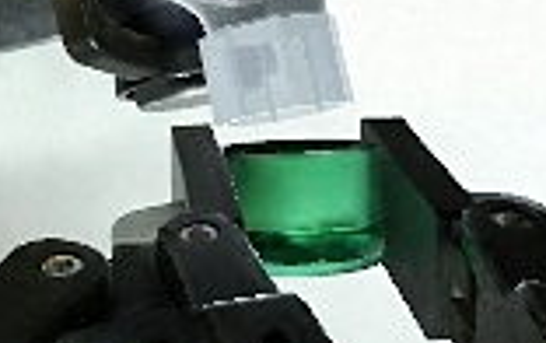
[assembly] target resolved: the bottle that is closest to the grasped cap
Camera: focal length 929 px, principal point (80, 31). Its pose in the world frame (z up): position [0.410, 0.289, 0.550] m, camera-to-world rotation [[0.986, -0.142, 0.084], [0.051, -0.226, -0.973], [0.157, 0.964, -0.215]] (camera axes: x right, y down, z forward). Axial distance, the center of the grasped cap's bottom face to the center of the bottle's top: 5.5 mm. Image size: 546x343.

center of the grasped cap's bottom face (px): (289, 145)
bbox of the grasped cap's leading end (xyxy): [202, 138, 379, 153]
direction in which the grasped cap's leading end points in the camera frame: [-0.06, -1.00, 0.05]
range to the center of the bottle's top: 17.1 cm
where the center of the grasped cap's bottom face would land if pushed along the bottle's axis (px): (283, 114)

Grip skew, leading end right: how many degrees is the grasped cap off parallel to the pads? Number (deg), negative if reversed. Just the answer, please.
0

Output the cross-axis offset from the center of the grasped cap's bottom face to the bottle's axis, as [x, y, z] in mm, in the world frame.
[0.7, -1.4, 0.0]

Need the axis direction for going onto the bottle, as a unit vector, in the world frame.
[0.00, 0.00, -1.00]

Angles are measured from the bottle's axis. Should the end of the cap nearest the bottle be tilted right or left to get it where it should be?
left

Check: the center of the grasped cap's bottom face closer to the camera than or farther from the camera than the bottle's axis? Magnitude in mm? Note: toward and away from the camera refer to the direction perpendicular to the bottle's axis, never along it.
Hard to tell from this view: probably between 16 mm closer and 12 mm farther. A closer look or another angle would help.

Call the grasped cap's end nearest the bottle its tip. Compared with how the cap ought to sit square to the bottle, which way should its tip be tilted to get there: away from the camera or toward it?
Away from the camera

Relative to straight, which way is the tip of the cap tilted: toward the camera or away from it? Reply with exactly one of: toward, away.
toward
